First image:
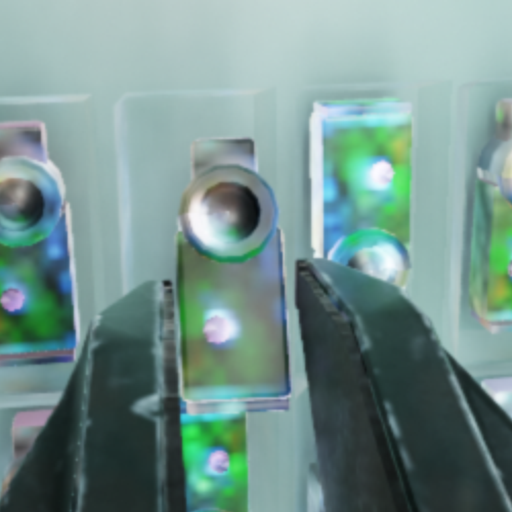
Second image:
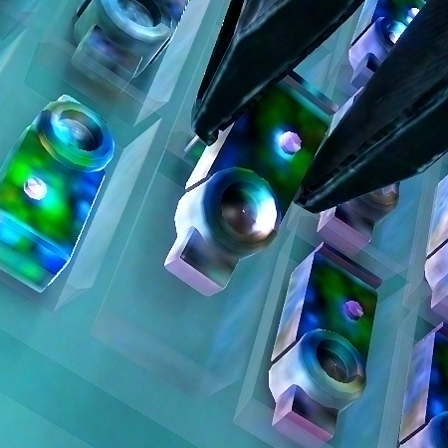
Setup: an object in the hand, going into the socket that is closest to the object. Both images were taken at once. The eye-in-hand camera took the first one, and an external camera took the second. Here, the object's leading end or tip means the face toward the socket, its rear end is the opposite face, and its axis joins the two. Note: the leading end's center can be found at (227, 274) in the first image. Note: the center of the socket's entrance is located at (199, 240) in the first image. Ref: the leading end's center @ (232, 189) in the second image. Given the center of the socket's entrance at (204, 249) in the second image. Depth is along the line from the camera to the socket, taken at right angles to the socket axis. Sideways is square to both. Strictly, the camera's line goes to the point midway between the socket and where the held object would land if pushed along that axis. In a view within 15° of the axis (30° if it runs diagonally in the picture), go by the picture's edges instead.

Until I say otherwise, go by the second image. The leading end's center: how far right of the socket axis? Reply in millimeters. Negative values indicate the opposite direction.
-3

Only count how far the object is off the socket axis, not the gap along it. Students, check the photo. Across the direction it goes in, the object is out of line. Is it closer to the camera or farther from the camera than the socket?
Farther

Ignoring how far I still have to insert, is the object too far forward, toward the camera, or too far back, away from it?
It's too far back.

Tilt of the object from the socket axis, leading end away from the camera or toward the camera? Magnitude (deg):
Away, 21°

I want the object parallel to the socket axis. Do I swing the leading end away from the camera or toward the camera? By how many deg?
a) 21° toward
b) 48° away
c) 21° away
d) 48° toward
a

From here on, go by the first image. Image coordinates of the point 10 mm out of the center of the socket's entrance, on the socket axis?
(207, 259)

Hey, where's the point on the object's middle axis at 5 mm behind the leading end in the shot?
(230, 270)

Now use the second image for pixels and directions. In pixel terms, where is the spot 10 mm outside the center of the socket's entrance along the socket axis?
(242, 209)

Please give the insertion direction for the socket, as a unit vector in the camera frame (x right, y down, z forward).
[-0.55, 0.54, 0.64]

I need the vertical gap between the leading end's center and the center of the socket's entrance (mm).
10 mm

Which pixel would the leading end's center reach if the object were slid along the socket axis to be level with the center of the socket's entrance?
(193, 231)

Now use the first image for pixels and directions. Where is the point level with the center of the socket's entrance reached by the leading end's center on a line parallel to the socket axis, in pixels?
(217, 253)
